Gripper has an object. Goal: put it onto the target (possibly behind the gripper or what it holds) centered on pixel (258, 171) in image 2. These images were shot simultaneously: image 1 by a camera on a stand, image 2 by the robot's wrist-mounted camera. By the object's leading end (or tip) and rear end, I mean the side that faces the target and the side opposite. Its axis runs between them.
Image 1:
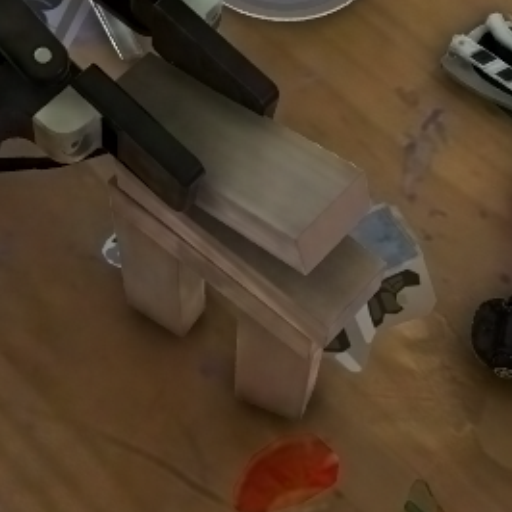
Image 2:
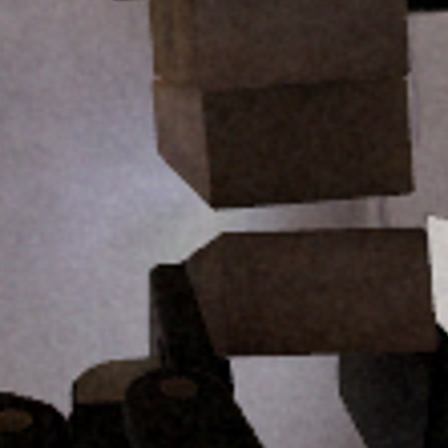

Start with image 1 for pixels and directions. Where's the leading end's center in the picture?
[229, 175]
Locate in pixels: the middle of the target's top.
[248, 209]
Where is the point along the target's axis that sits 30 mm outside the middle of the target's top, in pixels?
[251, 145]
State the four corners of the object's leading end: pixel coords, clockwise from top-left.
[100, 144], [164, 88], [372, 209], [306, 277]
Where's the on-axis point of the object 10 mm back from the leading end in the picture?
[220, 149]
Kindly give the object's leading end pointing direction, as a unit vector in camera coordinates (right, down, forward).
[0.18, 0.56, 0.81]
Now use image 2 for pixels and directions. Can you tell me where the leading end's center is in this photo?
[263, 256]
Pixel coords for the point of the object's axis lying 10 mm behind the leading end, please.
[268, 323]
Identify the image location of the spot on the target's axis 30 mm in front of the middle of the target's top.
[272, 360]
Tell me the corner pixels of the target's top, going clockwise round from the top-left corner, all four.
[154, 155], [290, 143], [420, 196], [208, 214]
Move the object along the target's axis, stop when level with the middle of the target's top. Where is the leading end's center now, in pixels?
[257, 176]
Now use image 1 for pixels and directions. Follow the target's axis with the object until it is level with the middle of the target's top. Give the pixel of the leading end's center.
[228, 199]
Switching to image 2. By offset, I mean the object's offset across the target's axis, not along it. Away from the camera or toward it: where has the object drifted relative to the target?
Toward it
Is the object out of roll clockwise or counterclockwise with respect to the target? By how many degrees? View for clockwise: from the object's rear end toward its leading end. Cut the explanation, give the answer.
1° clockwise
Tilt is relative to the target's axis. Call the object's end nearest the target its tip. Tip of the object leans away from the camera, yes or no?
Yes
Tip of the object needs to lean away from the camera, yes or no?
No
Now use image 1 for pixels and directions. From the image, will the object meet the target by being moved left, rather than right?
No
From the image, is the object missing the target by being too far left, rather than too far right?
Yes
